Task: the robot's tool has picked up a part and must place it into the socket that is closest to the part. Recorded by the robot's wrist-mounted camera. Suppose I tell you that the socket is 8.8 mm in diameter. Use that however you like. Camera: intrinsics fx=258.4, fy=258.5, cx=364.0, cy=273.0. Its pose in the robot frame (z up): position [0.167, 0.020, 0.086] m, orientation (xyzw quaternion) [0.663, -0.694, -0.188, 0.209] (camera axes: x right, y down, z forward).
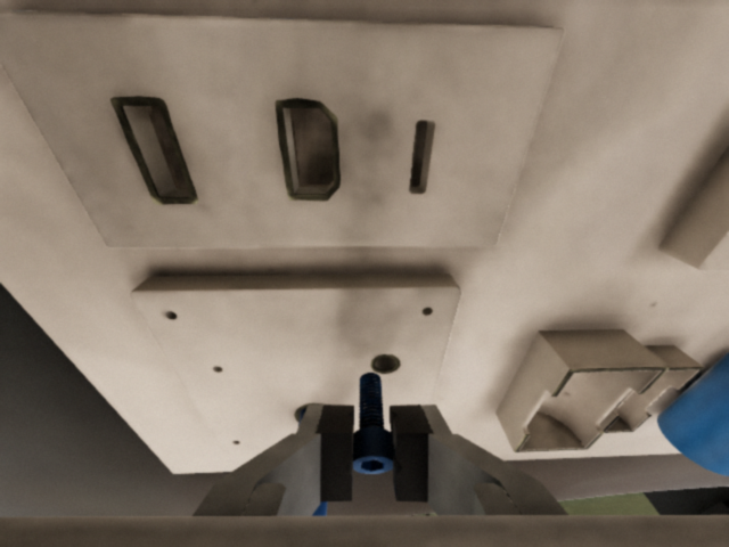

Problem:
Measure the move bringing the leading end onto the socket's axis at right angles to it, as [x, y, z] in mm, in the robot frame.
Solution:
[-3.9, -6.8, 0.0]
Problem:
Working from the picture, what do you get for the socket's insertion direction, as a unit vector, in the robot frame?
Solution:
[0.00, 0.00, -1.00]
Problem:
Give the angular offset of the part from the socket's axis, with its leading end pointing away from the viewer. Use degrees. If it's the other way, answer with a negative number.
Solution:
-1.2
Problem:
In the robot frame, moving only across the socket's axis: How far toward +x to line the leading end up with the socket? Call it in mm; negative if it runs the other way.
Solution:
-3.9
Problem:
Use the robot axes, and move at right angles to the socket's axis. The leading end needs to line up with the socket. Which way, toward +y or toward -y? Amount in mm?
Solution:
-y, 6.8 mm
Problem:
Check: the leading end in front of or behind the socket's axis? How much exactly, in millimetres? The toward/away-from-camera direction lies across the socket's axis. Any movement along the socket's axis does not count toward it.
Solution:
in front, 4.3 mm
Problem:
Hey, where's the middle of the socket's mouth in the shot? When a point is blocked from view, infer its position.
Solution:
[385, 364]
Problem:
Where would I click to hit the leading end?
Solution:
[370, 379]
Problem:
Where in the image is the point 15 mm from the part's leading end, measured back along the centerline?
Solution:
[371, 419]
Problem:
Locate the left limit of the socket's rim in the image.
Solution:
[374, 365]
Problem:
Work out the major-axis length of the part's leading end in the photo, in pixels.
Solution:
22 px
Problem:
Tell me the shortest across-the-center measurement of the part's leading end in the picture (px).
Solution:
13 px
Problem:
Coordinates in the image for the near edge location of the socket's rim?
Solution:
[384, 357]
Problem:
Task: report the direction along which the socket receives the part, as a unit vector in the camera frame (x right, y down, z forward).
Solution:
[-0.04, -0.54, 0.84]
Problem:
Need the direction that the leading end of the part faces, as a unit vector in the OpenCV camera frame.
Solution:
[-0.01, -0.56, 0.83]
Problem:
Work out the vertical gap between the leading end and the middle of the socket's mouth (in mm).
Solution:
9.4 mm
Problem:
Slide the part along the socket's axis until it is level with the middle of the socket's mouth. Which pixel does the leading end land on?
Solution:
[368, 359]
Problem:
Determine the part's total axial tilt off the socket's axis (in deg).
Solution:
2.1 degrees
